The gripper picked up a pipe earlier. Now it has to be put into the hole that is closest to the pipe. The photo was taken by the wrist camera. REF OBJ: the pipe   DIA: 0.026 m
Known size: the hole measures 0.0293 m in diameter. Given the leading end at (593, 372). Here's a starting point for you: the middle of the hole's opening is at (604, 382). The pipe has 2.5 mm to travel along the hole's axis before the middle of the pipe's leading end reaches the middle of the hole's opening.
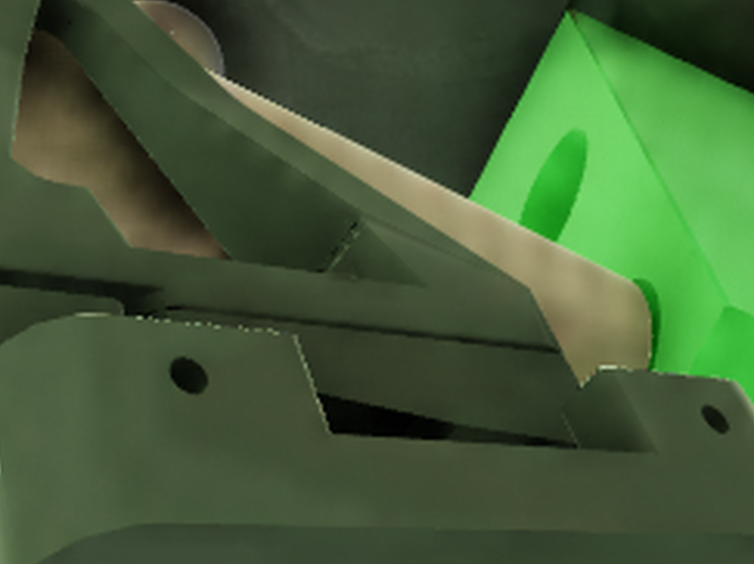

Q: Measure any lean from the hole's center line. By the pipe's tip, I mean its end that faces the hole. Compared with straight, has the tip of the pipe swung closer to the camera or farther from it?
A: farther
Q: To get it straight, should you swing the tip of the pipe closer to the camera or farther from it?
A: closer
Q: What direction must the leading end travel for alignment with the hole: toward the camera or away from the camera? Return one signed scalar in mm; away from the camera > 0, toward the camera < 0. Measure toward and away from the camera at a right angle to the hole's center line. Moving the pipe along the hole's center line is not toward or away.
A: 1.6
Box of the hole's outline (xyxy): [553, 278, 660, 492]
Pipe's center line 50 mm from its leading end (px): (266, 215)
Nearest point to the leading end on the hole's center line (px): (588, 374)
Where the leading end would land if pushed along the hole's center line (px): (610, 380)
